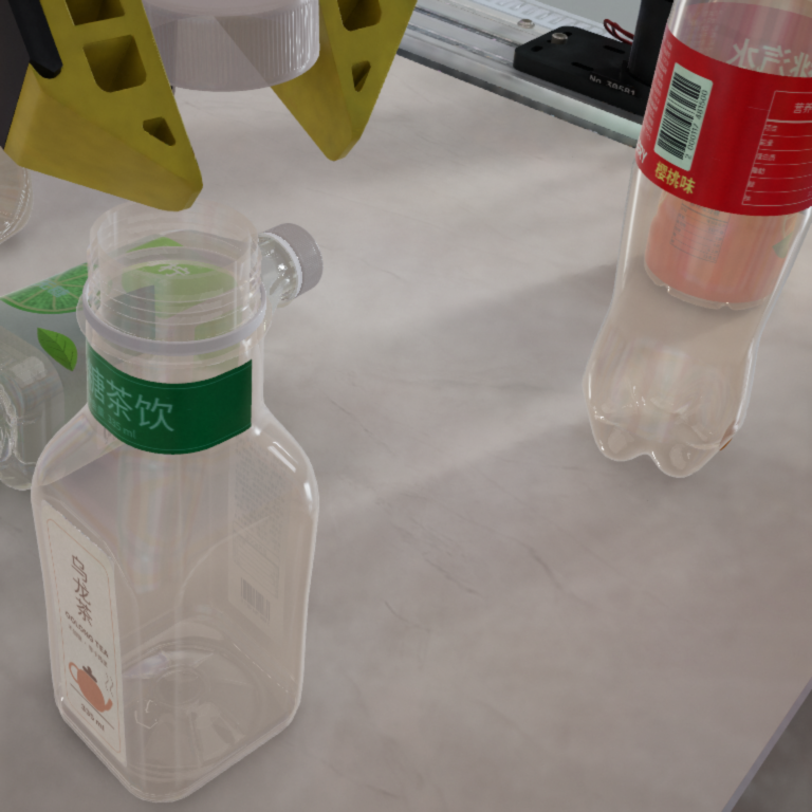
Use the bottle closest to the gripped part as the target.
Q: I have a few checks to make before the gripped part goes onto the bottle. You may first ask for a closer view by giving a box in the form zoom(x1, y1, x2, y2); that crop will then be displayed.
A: zoom(80, 0, 460, 380)
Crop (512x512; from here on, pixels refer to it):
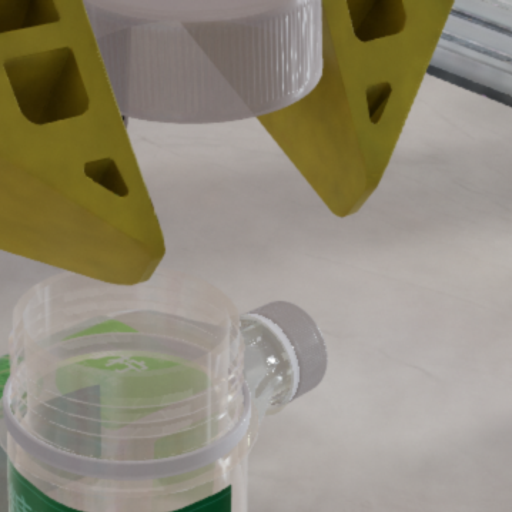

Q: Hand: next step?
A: Tilt the gripped part's rear end 4° right, pivoting on its lower end. Shift the gripped part 0.0101 m left and 0.0182 m to the near side. Then push it straight on.
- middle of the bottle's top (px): (127, 317)
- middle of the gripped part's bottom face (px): (193, 67)
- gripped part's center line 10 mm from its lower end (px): (190, 4)
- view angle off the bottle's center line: 60°
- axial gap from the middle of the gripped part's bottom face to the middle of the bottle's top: 0.0344 m
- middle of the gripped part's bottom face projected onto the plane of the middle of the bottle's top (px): (190, 264)
